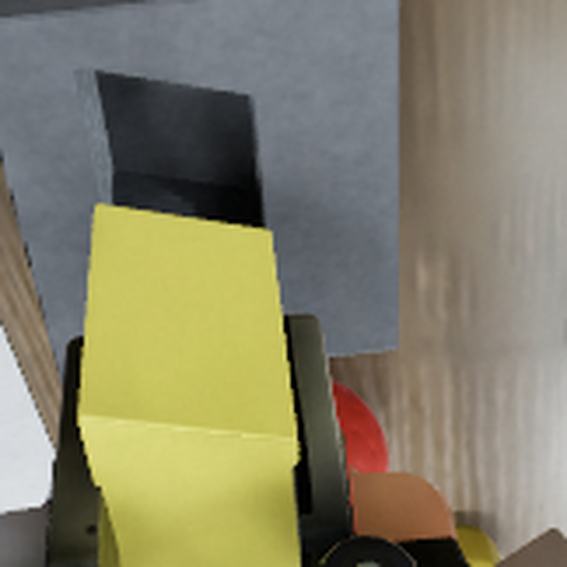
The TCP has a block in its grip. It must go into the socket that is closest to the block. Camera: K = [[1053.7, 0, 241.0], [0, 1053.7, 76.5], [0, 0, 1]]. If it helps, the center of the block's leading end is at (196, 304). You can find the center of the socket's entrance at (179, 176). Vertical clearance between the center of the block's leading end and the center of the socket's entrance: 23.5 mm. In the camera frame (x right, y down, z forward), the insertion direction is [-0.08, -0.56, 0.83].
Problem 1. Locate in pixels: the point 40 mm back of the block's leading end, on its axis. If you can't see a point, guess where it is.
(205, 522)
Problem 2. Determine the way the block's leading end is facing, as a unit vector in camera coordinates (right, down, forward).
[-0.06, -0.55, 0.83]
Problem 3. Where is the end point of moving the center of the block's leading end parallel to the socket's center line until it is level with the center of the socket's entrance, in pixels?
(191, 210)
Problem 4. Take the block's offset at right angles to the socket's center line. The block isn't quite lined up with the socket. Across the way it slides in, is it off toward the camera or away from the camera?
away
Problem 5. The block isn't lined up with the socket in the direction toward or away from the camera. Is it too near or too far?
Too far
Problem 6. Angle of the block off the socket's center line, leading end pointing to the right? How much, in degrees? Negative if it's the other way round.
+0.9
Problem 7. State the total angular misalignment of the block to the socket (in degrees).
0.9°
